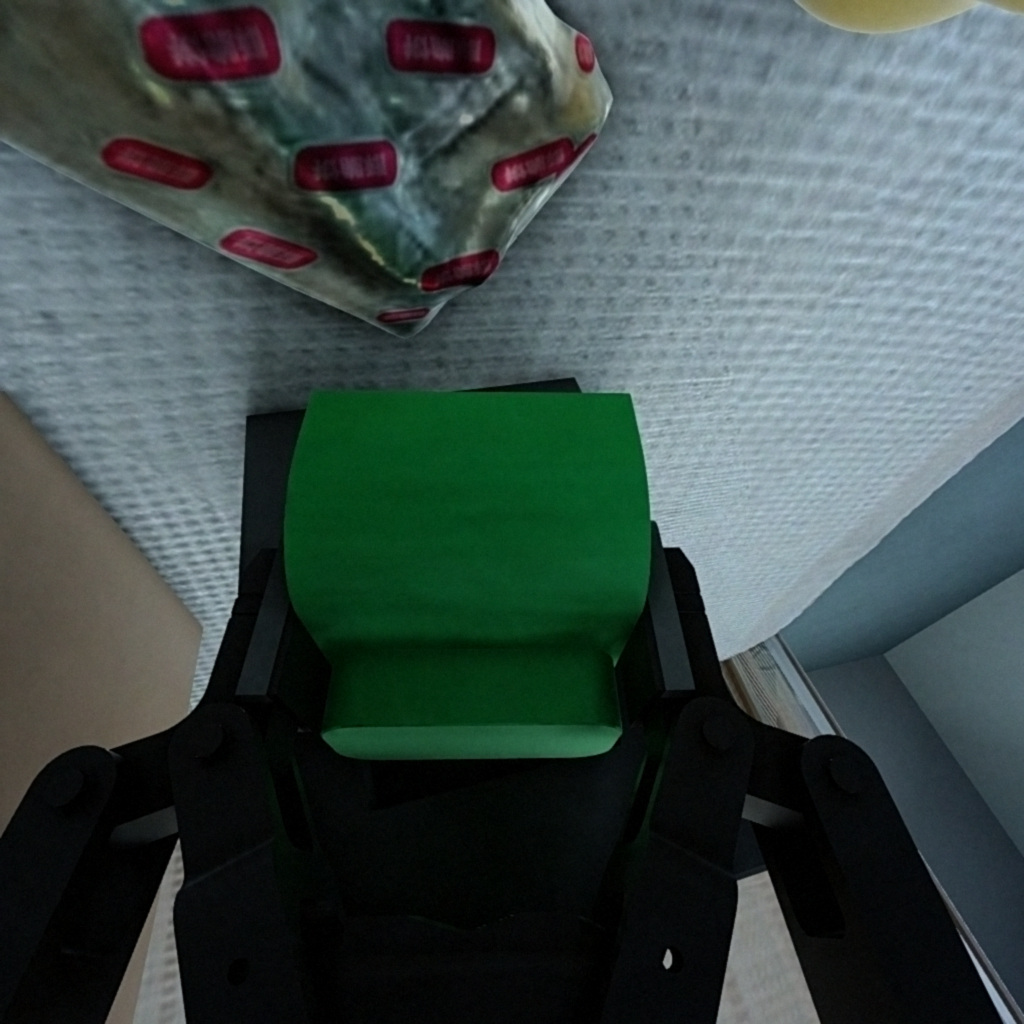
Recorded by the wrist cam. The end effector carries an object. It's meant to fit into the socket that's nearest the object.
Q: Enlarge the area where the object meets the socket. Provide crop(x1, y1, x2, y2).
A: crop(260, 370, 740, 850)
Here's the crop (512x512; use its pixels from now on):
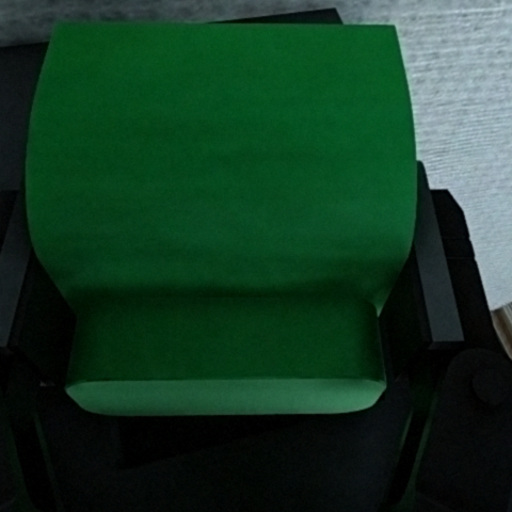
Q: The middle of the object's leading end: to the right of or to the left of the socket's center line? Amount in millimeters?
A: 0 mm
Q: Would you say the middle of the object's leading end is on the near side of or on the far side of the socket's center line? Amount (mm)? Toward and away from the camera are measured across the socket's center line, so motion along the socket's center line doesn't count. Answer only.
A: far side, 3 mm
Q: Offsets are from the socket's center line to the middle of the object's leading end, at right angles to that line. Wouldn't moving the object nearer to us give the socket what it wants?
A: Yes
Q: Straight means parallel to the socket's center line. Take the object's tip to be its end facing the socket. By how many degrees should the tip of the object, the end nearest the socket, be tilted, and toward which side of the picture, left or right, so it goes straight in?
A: 2° to the left
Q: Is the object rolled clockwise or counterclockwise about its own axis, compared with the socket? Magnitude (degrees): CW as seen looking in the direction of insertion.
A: clockwise, 13°
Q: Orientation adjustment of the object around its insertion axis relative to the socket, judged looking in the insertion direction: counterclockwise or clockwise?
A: counterclockwise
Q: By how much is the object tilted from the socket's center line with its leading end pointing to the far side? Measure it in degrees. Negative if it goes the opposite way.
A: 1
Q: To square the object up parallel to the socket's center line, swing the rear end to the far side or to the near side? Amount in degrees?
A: far side, 1°
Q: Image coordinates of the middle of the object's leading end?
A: [232, 296]
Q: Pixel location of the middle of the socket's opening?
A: [231, 316]
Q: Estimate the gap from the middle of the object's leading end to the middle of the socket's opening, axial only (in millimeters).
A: 5 mm
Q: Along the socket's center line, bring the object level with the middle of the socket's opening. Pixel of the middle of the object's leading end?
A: [232, 304]
